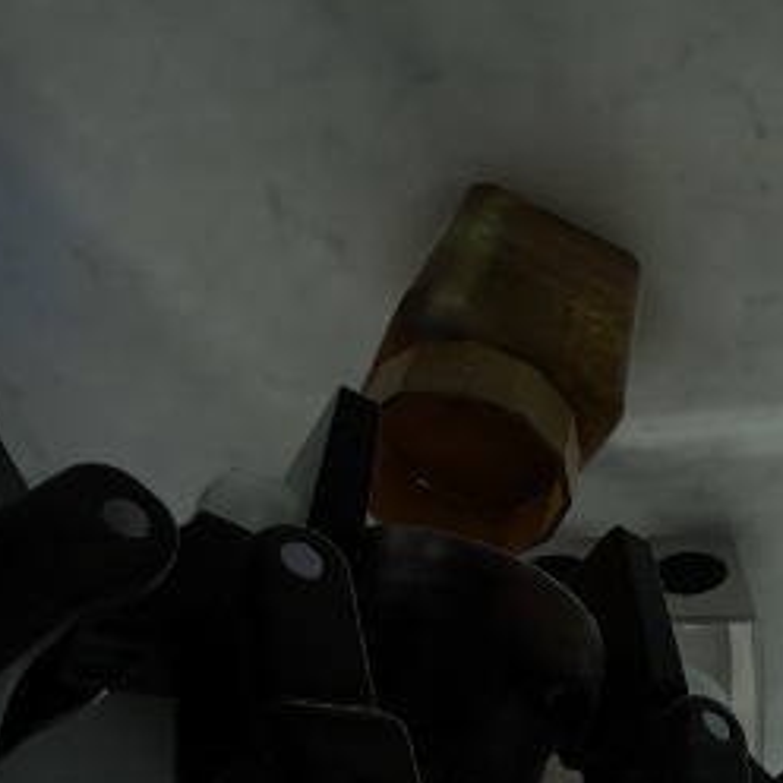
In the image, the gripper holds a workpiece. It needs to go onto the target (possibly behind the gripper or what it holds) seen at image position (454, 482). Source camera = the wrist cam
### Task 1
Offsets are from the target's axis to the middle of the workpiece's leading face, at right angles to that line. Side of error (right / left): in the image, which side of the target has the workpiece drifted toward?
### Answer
Right
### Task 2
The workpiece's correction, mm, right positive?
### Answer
-5.1 mm
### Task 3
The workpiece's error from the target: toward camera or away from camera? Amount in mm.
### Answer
Away from camera, 1.8 mm.
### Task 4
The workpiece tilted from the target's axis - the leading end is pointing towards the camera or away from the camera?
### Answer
towards
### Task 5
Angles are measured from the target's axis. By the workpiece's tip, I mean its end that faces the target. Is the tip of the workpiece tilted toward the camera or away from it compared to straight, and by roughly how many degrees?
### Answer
Toward the camera, 7°
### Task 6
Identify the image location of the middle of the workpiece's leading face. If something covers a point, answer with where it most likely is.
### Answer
[450, 612]
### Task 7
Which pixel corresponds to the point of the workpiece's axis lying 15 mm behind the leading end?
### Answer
[423, 700]
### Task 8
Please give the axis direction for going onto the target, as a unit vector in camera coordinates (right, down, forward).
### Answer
[0.19, -0.53, 0.83]
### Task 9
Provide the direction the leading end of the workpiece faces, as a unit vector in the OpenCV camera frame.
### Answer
[0.22, -0.61, 0.76]
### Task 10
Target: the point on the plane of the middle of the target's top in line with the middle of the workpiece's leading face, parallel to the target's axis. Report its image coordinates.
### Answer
[482, 498]
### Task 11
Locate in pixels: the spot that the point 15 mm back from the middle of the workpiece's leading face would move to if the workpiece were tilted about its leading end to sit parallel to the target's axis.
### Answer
[426, 695]
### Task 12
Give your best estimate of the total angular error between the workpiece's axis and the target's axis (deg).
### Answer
7
